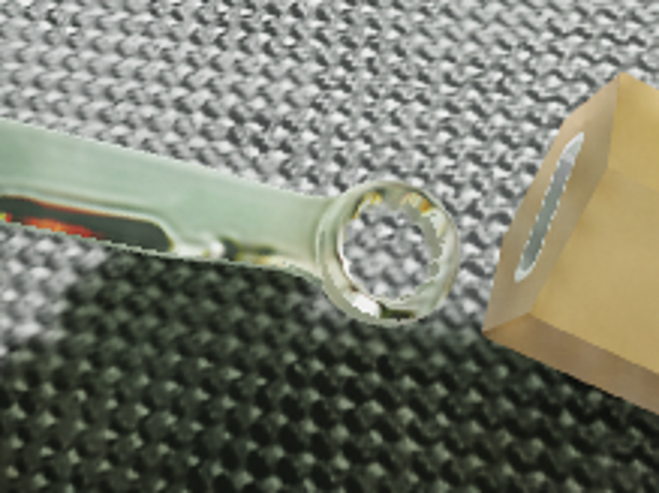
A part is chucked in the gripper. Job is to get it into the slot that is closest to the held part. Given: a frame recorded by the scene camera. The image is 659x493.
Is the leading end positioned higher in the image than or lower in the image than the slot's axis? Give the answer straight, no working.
lower
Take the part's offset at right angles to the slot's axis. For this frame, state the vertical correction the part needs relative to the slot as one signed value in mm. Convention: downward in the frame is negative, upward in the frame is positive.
+10.9 mm
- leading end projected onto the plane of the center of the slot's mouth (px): [504, 292]
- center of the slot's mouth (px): [549, 206]
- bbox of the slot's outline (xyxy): [517, 140, 580, 273]
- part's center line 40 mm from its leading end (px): [73, 175]
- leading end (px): [455, 269]
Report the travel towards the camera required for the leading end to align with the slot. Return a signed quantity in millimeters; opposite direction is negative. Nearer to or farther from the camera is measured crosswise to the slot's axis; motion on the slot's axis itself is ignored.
+1.5
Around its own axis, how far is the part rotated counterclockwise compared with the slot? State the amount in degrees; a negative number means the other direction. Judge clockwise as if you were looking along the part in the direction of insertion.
+1
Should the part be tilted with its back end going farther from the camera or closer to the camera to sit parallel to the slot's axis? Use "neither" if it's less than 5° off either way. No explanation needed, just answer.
farther
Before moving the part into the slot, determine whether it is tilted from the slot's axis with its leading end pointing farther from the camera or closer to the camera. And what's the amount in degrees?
farther, 10°
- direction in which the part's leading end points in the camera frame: [0.88, 0.23, 0.42]
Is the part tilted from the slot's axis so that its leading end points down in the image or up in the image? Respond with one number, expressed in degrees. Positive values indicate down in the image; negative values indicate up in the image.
-10
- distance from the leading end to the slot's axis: 11.0 mm
